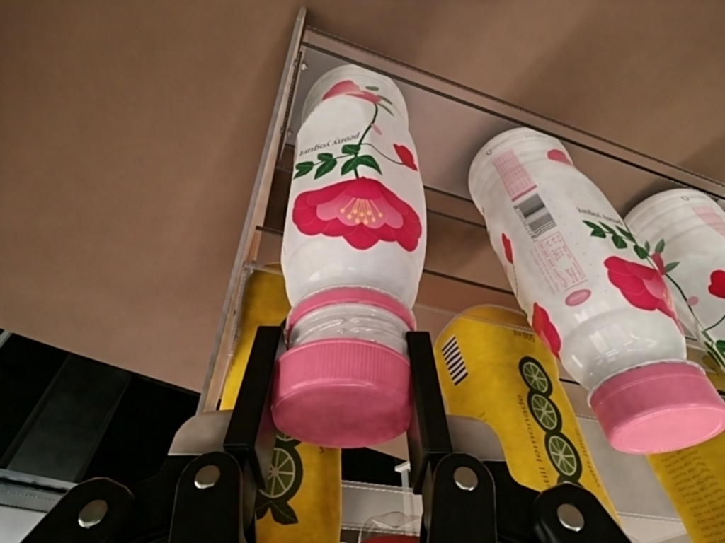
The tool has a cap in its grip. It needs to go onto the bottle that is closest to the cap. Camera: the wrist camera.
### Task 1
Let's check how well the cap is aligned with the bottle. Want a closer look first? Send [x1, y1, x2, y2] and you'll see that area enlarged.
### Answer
[210, 230, 450, 470]
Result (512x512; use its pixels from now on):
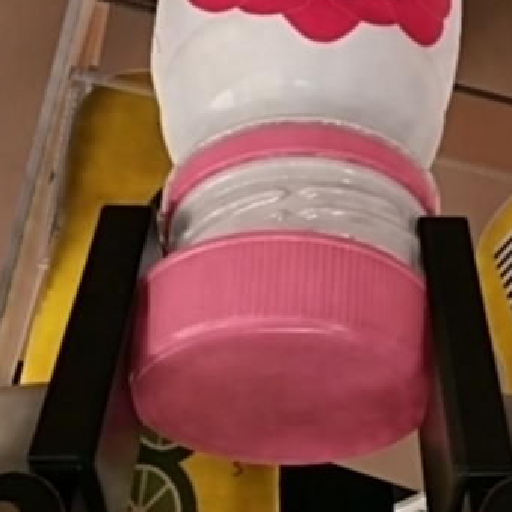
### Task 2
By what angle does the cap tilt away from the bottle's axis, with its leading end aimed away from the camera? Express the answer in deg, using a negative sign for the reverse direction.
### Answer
-1.3
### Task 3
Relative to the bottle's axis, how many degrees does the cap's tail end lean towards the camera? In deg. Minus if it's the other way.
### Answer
-1.3
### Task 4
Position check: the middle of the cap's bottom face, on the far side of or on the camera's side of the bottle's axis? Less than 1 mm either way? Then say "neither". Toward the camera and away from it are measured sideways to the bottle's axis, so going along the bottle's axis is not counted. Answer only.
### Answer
neither
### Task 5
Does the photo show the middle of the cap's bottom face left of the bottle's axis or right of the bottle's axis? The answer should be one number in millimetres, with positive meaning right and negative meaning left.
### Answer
-1.8
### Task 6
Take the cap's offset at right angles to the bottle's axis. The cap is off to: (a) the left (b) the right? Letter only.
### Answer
a
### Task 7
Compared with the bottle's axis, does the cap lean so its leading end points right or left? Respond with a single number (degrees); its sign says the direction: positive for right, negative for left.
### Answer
+0.5
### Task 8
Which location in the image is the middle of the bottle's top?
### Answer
[299, 307]
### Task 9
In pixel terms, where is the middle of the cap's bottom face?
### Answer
[285, 320]
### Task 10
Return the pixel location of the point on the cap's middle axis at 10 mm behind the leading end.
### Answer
[282, 391]
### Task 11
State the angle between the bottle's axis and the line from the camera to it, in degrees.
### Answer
57.7°
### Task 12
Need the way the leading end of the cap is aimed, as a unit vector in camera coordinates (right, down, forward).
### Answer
[0.00, -0.70, 0.72]
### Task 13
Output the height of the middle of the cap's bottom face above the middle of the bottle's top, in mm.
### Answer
2.4 mm
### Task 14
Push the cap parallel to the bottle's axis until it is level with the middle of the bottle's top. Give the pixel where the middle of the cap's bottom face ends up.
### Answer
[285, 305]
